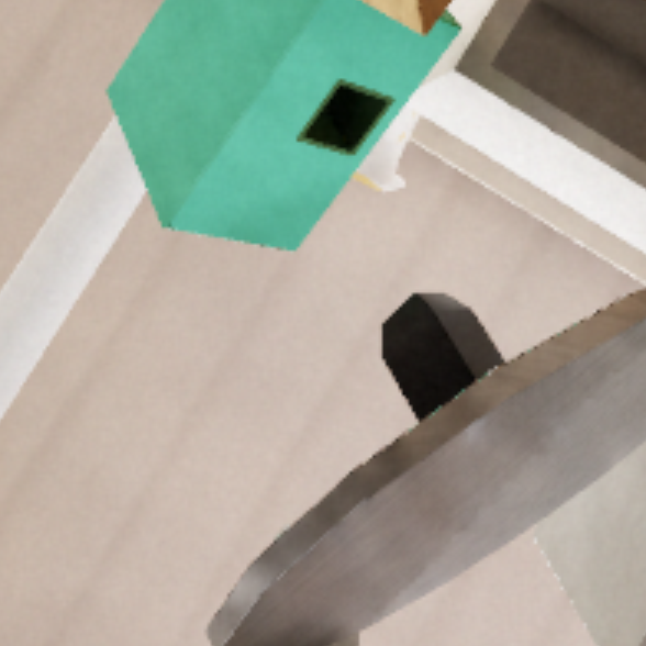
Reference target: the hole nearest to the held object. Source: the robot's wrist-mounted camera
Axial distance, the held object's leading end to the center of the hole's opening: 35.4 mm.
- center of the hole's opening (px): [346, 119]
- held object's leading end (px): [412, 307]
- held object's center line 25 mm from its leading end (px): [515, 476]
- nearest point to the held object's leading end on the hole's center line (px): [453, 279]
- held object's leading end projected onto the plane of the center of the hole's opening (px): [310, 142]

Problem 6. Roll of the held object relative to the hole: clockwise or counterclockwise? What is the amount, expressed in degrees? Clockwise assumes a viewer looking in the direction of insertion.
clockwise, 3°

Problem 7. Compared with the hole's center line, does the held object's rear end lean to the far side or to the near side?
far side

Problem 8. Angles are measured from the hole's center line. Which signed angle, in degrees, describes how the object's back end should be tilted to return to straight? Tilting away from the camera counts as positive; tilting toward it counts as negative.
-12°

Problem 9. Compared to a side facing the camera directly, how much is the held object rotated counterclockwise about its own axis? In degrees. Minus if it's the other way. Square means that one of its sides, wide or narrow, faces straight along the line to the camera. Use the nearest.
29

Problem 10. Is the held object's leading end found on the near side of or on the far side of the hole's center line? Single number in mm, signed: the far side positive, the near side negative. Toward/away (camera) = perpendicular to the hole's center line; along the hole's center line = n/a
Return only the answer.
0
